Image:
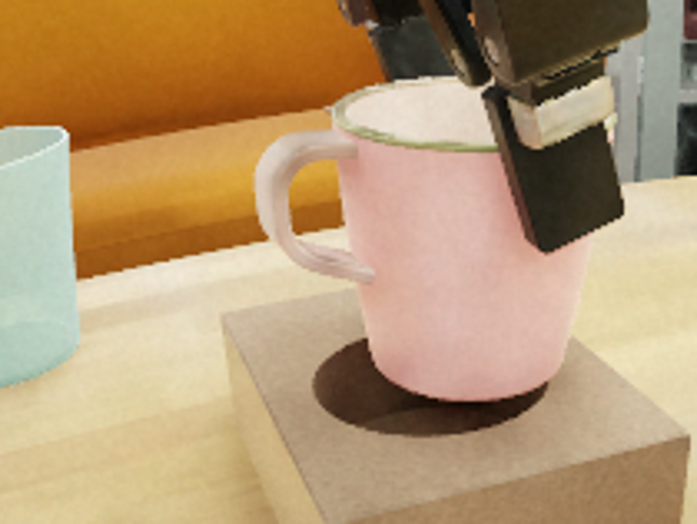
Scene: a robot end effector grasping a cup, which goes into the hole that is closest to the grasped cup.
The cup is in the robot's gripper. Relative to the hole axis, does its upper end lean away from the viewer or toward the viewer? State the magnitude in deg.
toward, 2 degrees

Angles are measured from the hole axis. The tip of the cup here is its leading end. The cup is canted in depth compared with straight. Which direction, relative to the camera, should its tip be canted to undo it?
Toward the camera

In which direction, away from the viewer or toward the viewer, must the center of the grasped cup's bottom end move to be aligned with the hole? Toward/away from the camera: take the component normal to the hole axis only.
toward

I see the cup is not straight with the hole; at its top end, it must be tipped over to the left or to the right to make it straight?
It must be tipped to the left.

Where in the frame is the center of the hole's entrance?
(430, 375)

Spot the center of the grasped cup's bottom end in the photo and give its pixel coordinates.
(467, 355)

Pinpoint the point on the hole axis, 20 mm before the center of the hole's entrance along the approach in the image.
(428, 303)

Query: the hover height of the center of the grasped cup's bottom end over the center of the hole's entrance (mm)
2 mm

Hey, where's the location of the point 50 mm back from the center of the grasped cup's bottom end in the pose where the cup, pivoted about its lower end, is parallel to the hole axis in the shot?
(464, 169)

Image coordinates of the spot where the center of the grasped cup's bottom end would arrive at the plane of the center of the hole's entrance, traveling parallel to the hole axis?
(467, 361)
